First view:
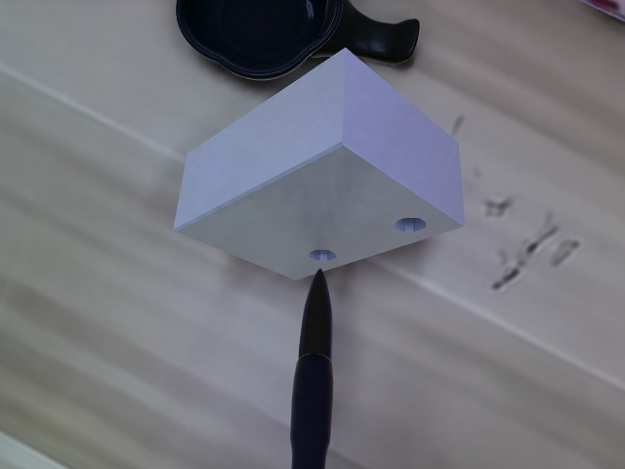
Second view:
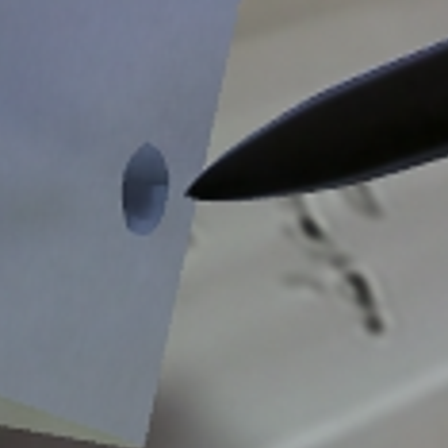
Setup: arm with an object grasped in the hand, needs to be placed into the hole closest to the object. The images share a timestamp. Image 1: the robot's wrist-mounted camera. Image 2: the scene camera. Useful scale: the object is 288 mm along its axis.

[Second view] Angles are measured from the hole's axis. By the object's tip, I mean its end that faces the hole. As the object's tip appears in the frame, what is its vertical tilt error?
Tip tilted down
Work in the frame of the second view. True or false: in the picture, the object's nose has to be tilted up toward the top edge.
True
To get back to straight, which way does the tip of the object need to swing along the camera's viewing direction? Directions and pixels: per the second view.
Toward the camera
